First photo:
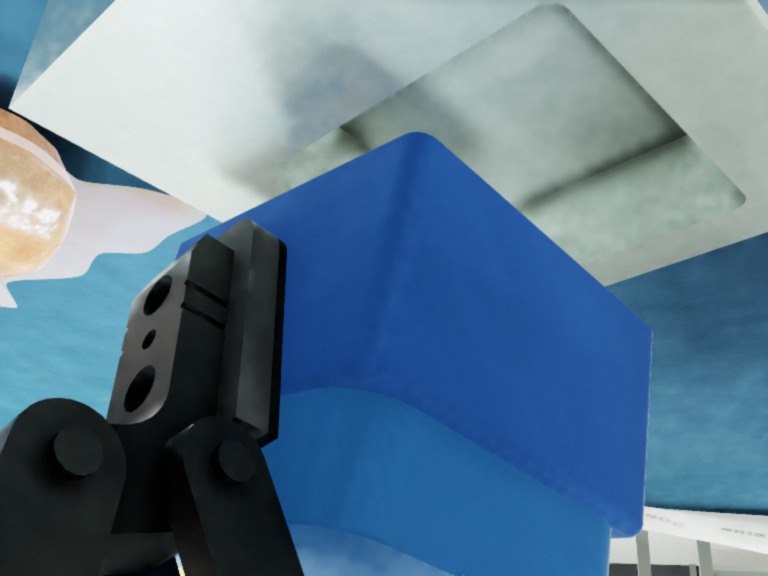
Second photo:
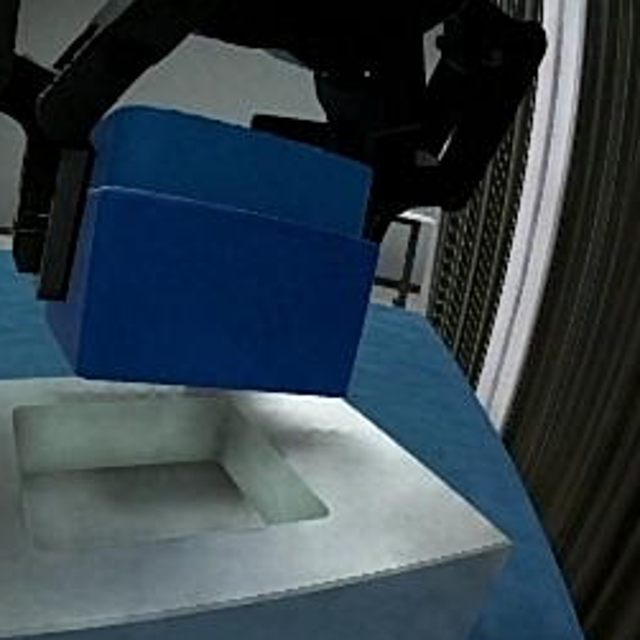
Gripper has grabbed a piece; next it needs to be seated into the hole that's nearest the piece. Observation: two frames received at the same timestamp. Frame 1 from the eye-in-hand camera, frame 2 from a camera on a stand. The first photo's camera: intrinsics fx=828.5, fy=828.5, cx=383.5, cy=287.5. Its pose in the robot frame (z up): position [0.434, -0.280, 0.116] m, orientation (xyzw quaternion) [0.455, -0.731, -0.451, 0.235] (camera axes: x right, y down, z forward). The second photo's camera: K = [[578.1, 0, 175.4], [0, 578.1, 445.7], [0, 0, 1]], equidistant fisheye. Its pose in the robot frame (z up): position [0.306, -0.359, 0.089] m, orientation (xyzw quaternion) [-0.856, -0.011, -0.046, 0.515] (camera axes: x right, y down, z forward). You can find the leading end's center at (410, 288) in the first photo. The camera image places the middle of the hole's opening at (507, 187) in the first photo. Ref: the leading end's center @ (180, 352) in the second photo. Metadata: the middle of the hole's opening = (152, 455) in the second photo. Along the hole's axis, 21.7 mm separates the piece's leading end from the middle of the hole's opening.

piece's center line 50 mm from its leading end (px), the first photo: (350, 561)
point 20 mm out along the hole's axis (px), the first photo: (507, 277)
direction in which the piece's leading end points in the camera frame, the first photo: [0.20, -0.85, 0.49]
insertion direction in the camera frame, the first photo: [0.07, -0.87, 0.48]
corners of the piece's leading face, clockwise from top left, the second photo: (43, 317), (240, 336), (351, 400), (77, 380)
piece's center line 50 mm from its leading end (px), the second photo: (213, 162)
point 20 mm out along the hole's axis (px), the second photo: (158, 380)
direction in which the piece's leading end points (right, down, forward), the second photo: [-0.16, 0.92, 0.36]
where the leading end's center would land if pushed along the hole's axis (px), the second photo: (172, 426)
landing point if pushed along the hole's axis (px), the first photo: (415, 192)
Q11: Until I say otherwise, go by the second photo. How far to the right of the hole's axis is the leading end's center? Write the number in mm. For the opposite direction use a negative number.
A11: +5
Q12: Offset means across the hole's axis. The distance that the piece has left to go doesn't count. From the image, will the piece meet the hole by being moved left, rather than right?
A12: Yes
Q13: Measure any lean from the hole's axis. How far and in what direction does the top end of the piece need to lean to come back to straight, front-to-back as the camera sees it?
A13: 7° toward the camera
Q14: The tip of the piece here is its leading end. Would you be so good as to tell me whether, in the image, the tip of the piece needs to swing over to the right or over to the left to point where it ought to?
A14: It needs to swing 4° over to the right.
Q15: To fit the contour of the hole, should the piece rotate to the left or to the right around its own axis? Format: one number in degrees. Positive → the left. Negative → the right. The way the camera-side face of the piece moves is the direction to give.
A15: 0
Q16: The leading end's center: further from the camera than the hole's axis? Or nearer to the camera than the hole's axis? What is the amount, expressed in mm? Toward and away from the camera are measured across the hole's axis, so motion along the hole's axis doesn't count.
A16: further, 17 mm
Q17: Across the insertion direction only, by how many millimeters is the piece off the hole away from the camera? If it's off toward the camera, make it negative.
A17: +17 mm
